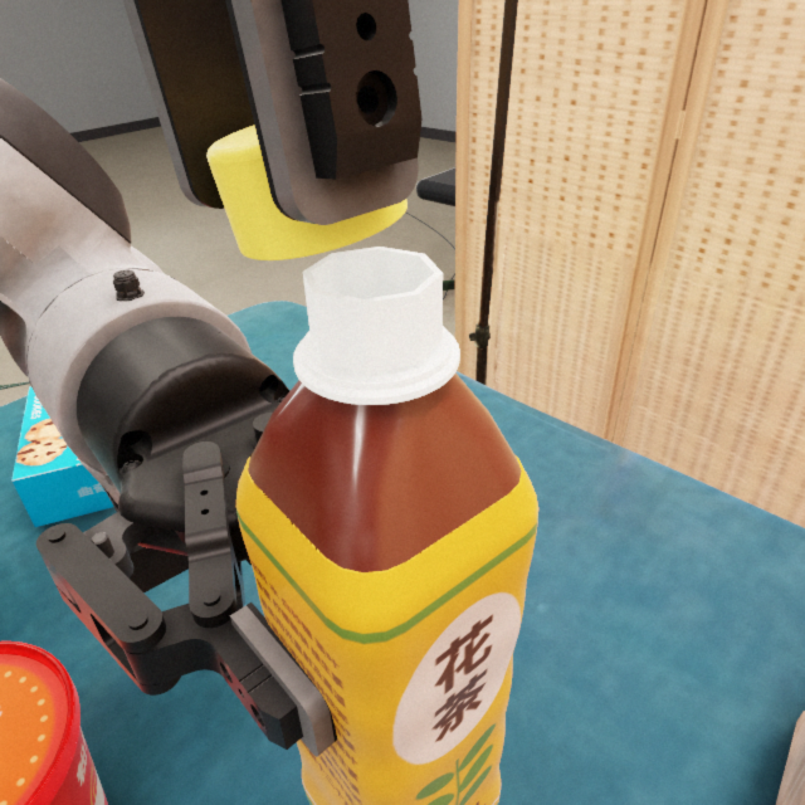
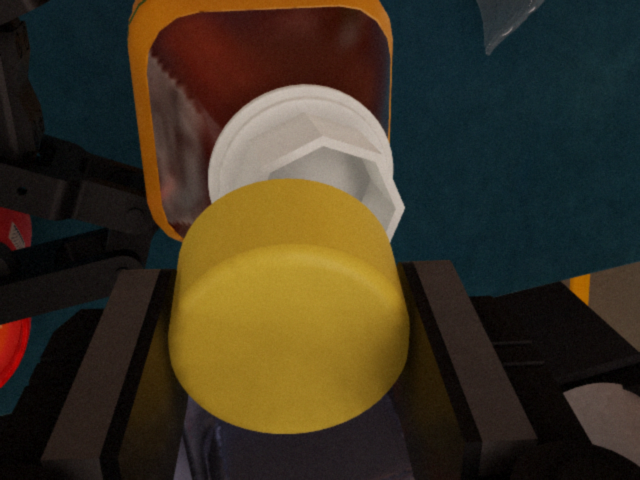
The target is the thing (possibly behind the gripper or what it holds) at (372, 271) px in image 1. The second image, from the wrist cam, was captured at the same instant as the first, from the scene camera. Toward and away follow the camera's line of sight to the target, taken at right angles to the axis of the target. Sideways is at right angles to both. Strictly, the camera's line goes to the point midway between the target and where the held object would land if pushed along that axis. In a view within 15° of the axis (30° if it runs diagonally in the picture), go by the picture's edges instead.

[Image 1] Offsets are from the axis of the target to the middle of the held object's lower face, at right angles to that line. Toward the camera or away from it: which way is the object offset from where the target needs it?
Away
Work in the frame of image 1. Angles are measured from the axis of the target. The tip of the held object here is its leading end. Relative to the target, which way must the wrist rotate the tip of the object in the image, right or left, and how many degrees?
Left, 11 degrees
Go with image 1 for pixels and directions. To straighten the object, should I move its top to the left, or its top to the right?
Top to the right
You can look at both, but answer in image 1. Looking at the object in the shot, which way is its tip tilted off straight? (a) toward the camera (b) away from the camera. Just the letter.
a
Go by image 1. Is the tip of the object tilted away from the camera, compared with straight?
No
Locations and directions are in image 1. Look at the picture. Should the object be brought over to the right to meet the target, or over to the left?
right
